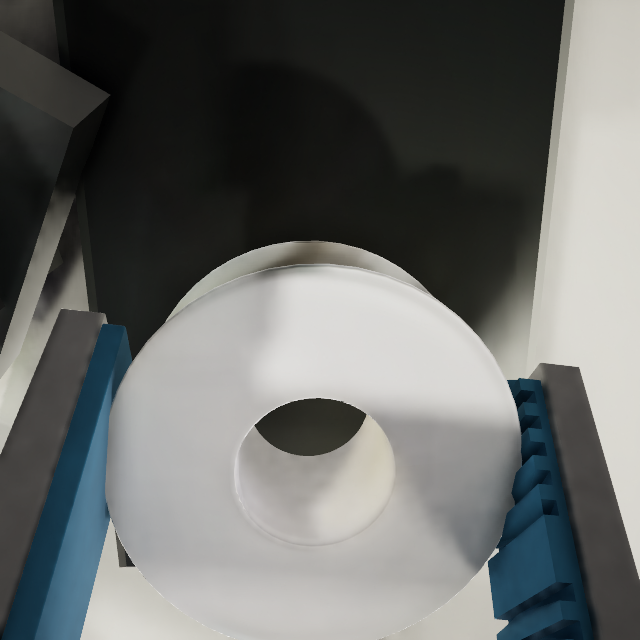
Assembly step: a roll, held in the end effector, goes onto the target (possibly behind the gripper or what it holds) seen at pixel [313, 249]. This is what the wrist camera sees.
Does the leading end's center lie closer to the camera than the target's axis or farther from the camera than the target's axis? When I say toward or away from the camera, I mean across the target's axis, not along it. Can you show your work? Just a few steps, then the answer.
Leading end at (308, 400), target at (313, 249)
Gap along the axis ≈ 28.5 mm
Pushed straight on, it lands at (308, 338)
Its miss has a component of 89.4 px farther from the camera
Scale that way ≈ 4.34 px/mm
Offset = 89.4 / 4.34 = 20.6 mm
Answer: Farther
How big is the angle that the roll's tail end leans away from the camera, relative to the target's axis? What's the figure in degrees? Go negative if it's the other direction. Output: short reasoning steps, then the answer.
If it were straight, the roll would be seen about 29° from end-on
It's seen about 21° from end-on
Its tail end leans 29 - 21 = 8° closer to the camera, so its leading end points farther from the camera
Answer: -8
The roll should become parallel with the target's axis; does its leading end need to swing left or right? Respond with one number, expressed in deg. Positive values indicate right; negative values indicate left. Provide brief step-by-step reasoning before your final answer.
Leading end at (308, 400)
20 mm back along its center line: (313, 448)
If it were straight, that would be at (309, 464)
The difference has a component of 4.5 px right
At about 6.65 px/mm, that's 4.5 / 6.65 = 0.7 mm
Its tail end leans asin(0.7 / 20) = 2° that way, so its leading end points left
Answer: 2
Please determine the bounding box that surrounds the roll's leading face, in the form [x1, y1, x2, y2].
[148, 240, 466, 541]
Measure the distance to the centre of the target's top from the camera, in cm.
13.2 cm
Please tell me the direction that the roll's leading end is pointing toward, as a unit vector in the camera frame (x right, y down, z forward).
[-0.05, -0.24, 0.97]
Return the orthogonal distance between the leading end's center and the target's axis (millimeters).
20.6 mm
